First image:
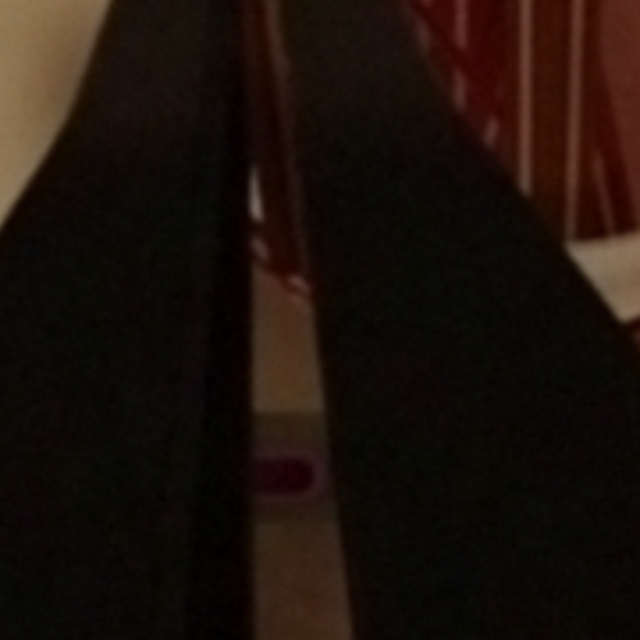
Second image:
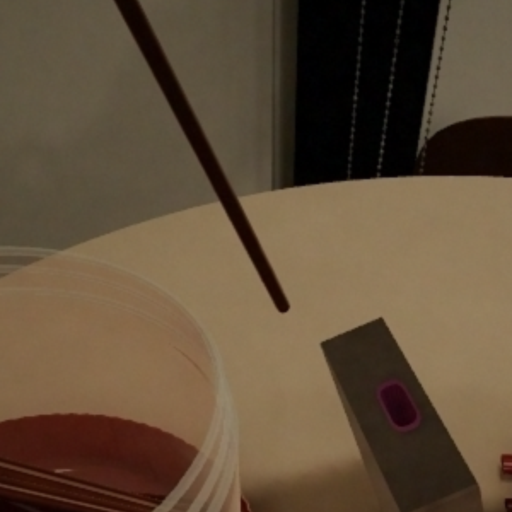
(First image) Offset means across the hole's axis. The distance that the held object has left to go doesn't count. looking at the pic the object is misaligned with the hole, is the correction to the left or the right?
to the left
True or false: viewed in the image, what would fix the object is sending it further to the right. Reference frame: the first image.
False
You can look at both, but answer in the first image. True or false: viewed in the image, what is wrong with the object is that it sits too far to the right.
True
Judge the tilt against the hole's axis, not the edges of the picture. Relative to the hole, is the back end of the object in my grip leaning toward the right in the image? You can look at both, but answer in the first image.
Yes
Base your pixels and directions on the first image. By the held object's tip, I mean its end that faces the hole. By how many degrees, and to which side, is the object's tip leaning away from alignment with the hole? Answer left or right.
2 degrees, left
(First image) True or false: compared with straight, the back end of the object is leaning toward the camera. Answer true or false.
false
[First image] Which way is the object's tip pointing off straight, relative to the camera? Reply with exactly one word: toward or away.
toward
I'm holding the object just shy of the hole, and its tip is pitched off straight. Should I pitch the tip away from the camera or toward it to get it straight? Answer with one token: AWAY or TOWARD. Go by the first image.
AWAY
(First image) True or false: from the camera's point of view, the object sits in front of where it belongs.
False
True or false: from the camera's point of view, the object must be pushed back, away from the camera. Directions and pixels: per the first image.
False
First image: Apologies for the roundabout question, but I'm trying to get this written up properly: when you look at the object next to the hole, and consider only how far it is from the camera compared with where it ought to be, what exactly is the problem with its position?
It's too far from the camera
